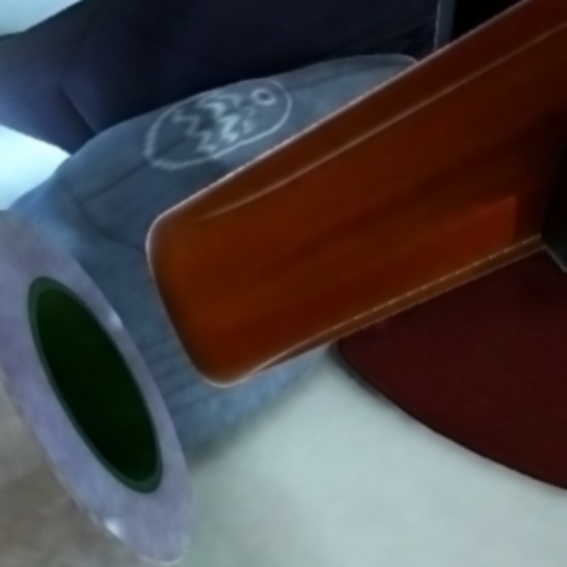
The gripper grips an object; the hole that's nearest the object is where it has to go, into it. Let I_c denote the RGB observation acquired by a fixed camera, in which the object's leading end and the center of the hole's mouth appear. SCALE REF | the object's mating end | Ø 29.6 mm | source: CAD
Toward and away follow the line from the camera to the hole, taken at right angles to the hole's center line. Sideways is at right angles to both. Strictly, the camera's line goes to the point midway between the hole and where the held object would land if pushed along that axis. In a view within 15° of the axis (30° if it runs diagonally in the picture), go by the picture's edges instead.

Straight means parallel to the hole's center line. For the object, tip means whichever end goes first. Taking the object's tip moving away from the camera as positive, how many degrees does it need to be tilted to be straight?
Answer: 4°
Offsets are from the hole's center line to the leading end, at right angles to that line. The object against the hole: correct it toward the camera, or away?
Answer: toward the camera
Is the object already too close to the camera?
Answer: No
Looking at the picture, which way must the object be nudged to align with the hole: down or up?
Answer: Down
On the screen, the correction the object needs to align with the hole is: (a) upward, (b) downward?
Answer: (b) downward
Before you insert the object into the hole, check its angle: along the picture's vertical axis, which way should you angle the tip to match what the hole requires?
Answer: Down
